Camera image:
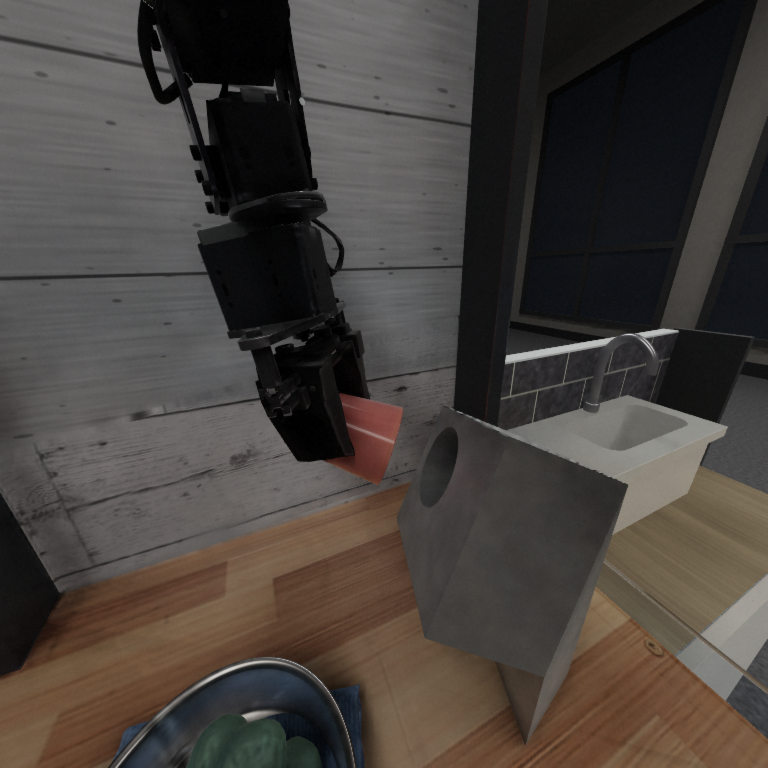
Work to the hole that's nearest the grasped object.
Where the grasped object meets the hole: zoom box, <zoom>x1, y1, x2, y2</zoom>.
<zoom>320, 370, 520, 570</zoom>
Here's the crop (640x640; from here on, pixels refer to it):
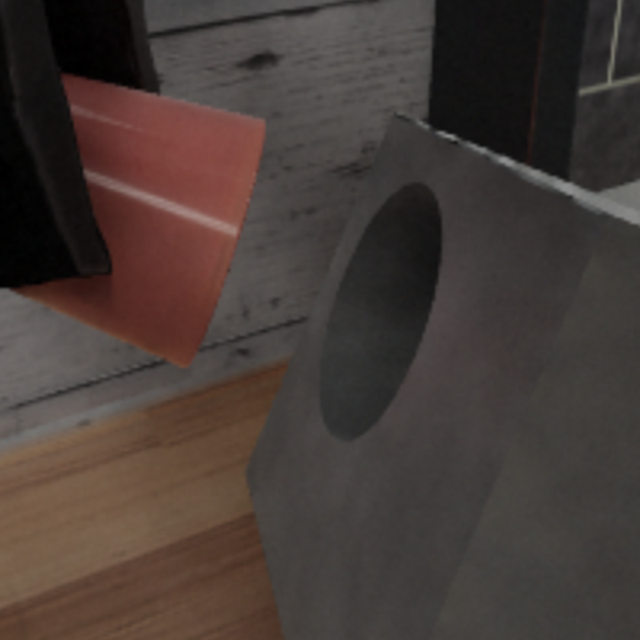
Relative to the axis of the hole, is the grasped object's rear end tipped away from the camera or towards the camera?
away
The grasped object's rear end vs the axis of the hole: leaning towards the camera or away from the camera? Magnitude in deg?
6 degrees away
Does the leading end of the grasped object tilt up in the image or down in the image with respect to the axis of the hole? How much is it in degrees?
3 degrees up
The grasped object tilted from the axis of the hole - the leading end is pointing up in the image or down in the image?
up
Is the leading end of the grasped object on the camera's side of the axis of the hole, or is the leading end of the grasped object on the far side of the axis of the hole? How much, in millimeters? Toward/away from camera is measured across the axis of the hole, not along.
4 mm to the camera's side
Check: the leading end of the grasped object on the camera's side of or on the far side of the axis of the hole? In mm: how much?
4 mm to the camera's side
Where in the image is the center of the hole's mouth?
[375, 306]
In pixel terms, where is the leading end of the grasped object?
[225, 240]
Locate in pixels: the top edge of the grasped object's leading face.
[263, 120]
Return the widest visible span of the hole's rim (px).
269
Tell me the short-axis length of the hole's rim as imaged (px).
95
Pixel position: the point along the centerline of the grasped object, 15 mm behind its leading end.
[140, 212]
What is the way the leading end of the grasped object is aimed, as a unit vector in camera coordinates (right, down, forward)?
[0.95, 0.32, 0.00]
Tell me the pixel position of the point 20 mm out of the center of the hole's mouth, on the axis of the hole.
[270, 266]
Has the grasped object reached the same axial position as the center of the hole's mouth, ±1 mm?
no
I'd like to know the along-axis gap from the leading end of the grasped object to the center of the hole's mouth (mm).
30
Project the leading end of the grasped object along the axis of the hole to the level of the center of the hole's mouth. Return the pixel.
[385, 302]
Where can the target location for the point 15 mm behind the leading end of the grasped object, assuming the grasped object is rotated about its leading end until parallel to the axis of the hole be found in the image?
[142, 208]
